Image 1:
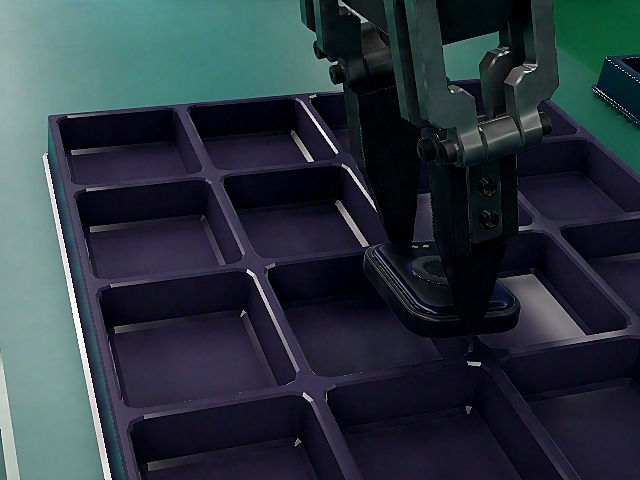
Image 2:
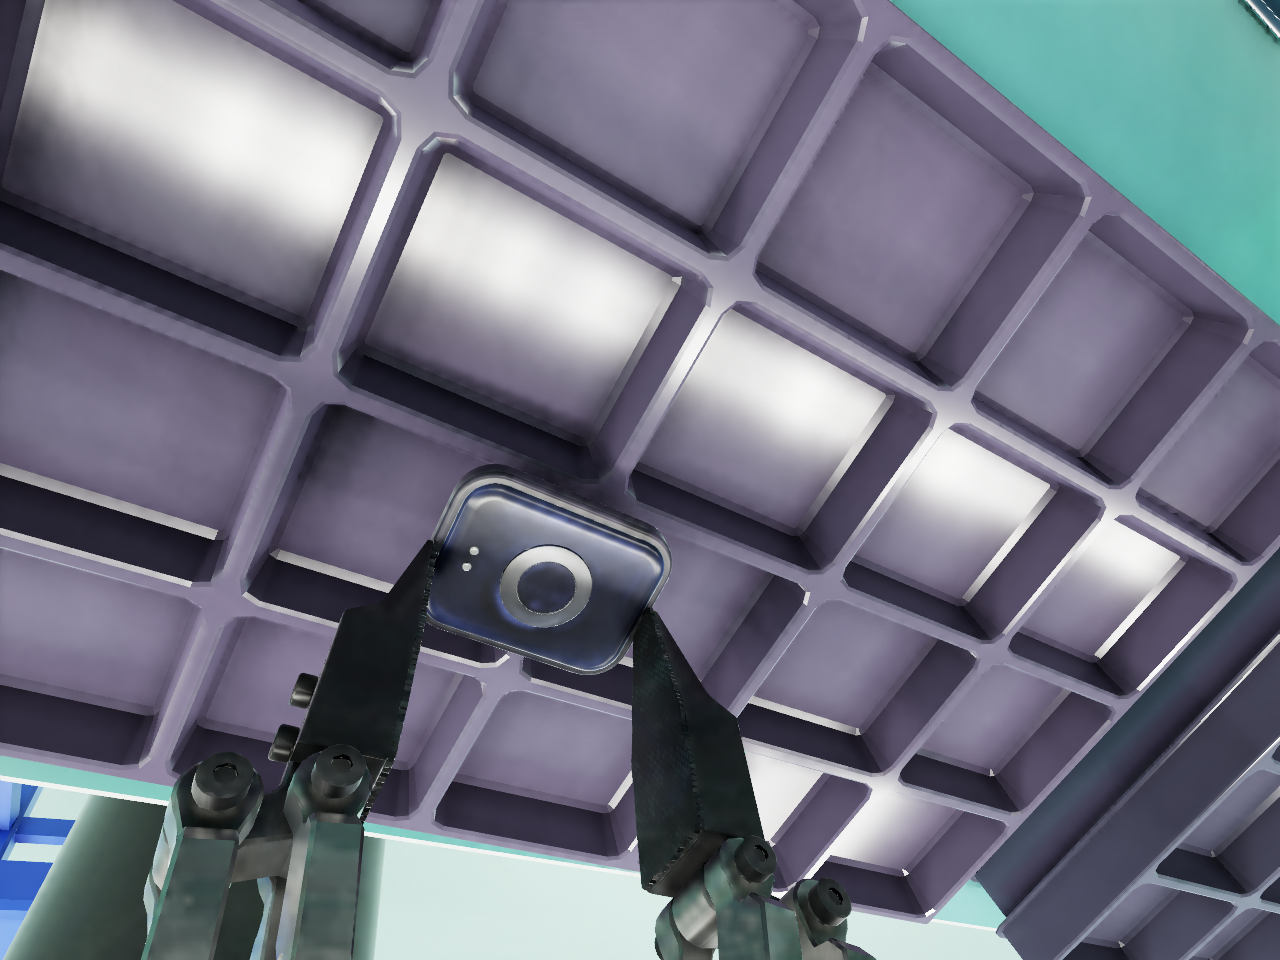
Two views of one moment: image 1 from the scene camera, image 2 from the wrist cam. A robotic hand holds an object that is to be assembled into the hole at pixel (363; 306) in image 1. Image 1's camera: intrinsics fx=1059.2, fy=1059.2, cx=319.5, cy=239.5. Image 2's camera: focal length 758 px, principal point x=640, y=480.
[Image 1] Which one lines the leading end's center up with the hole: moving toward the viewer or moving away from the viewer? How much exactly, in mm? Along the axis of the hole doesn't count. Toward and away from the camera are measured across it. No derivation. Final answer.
14.8 mm away

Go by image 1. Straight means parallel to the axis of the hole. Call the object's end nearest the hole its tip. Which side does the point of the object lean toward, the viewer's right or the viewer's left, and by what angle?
The viewer's left, 2°

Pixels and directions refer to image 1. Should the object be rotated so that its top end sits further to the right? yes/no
no

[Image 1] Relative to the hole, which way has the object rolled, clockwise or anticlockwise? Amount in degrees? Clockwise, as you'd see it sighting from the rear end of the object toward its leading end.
1 degree anticlockwise

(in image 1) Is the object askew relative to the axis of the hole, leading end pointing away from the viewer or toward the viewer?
toward
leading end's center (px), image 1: x=437, y=297
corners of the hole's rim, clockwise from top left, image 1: x=260, y=265, x=403, y=246, x=478, y=352, x=314, y=379
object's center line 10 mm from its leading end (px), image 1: x=441, y=270
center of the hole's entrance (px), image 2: x=419, y=549
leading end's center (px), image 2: x=543, y=565
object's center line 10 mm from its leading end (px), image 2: x=546, y=586
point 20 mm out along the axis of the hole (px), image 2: x=415, y=597
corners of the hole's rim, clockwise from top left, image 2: x=318, y=393, x=596, y=503, x=499, y=672, x=233, y=597
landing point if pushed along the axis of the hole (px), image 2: x=536, y=528
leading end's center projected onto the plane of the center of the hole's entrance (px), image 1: x=432, y=339

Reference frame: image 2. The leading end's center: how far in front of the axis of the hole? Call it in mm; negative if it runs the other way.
+4.0

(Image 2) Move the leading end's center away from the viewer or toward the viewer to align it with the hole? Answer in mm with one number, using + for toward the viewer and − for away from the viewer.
-4.0
